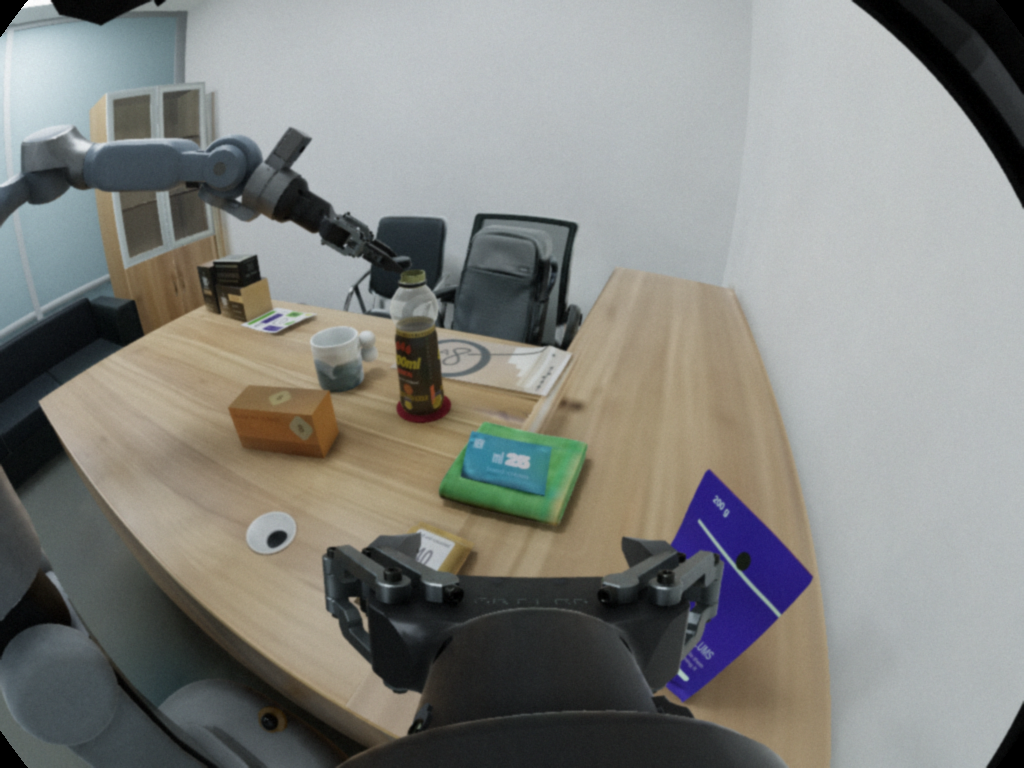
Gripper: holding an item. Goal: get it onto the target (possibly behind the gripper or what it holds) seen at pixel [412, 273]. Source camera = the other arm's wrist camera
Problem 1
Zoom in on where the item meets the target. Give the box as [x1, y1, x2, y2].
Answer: [330, 200, 430, 300]
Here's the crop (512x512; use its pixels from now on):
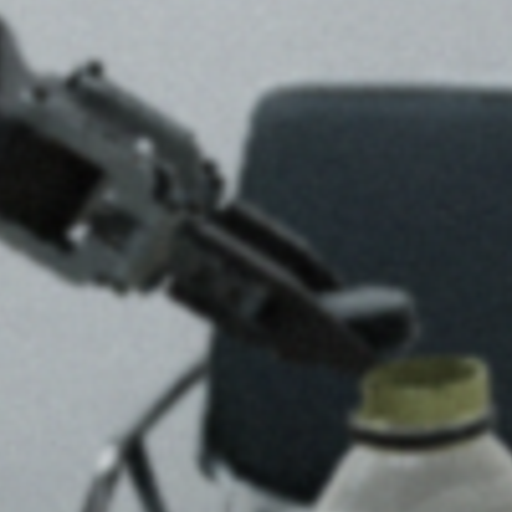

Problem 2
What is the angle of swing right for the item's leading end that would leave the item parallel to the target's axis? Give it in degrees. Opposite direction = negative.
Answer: -2

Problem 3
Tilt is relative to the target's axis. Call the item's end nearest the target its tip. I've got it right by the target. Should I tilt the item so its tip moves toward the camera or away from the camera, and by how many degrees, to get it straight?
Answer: Tip away from the camera, 4°

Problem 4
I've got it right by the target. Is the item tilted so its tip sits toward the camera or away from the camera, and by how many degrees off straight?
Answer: Tip toward the camera, 4°

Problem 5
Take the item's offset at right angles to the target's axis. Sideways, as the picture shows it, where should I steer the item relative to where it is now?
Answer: Further right
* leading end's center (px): (345, 347)
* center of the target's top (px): (424, 374)
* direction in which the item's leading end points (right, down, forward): [0.02, 0.88, 0.47]
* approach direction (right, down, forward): [-0.03, 0.86, 0.52]
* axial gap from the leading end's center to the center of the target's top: 8.9 mm
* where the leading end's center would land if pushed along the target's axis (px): (347, 377)
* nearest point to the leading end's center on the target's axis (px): (422, 343)
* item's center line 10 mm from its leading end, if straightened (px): (343, 313)
